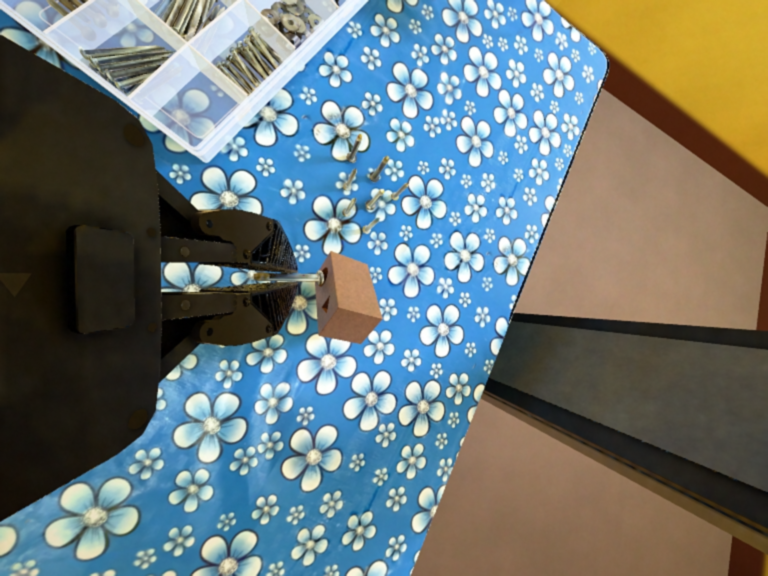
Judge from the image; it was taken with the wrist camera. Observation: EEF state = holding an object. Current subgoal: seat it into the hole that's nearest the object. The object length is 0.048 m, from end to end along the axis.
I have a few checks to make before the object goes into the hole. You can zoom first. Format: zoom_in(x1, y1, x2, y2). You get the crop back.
zoom_in(250, 230, 360, 340)
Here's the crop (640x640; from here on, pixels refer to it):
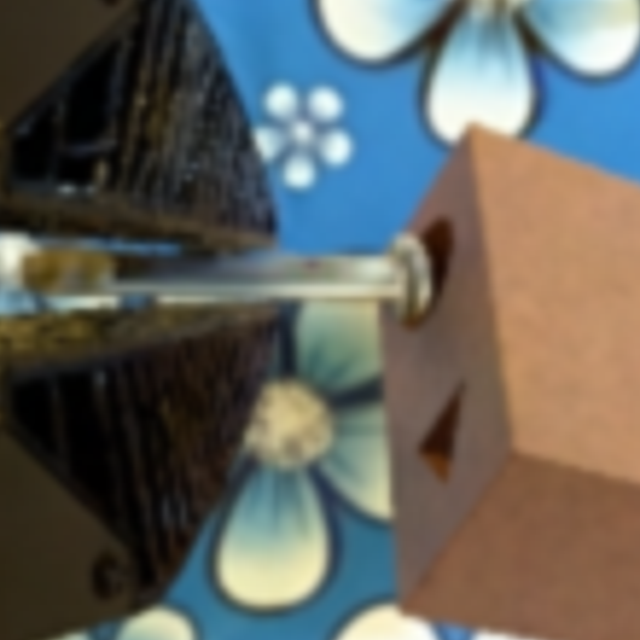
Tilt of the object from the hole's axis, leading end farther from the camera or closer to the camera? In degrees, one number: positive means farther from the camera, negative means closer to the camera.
3
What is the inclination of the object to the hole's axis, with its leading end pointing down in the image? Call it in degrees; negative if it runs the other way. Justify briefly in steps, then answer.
Leading end at [422, 280]
30 mm back along its center line: [184, 275]
If it were straight, that would be at [193, 208]
The difference has a component of 66.0 px down in the image
At about 8.29 px/mm, that's 66.0 / 8.29 = 8.0 mm
Its tail end leans asin(8.0 / 30) = 15° that way, so its leading end points up in the image
Answer: -15
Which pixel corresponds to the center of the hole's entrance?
[426, 273]
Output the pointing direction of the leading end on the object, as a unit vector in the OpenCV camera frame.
[0.83, 0.00, 0.55]
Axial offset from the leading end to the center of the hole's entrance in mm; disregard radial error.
3.0 mm
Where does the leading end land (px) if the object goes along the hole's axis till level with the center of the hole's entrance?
[443, 286]
